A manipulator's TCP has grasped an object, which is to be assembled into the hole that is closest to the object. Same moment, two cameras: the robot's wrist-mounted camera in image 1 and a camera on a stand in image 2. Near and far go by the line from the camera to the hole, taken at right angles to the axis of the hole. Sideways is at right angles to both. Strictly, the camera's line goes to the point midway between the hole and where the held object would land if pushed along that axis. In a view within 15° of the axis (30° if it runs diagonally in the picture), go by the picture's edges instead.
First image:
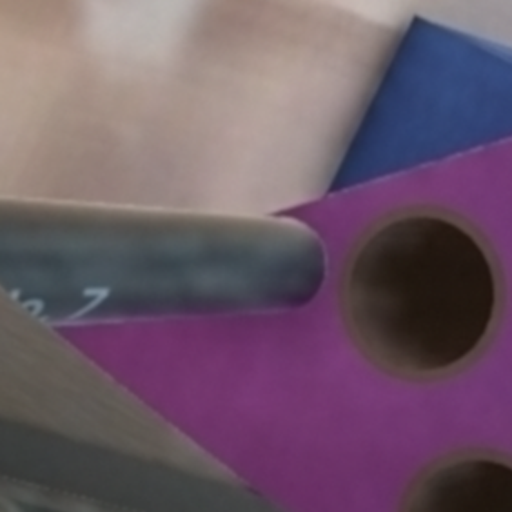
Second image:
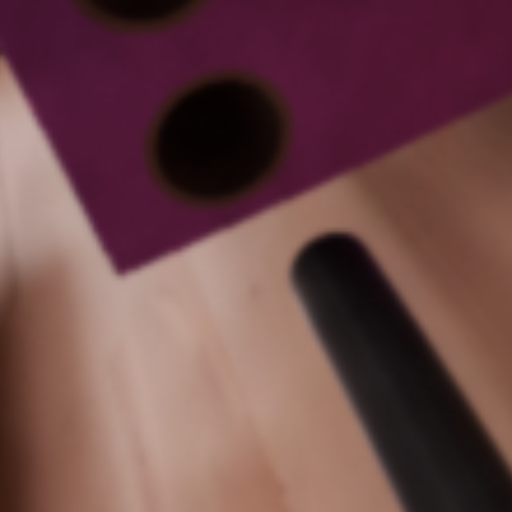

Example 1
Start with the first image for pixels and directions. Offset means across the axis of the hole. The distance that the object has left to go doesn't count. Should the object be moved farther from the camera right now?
No
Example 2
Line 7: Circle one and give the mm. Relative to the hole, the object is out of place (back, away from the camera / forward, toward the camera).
Back, away from the camera, 3.3 mm
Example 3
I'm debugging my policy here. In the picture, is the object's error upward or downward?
Upward
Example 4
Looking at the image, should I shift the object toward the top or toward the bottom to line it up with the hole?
Shift it toward the bottom of the image.
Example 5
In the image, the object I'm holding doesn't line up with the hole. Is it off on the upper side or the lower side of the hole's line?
upper
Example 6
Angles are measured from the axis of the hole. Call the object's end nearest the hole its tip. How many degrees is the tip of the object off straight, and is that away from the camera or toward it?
1.7°, away from the camera
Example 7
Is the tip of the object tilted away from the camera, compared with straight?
Yes
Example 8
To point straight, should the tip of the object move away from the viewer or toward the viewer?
toward
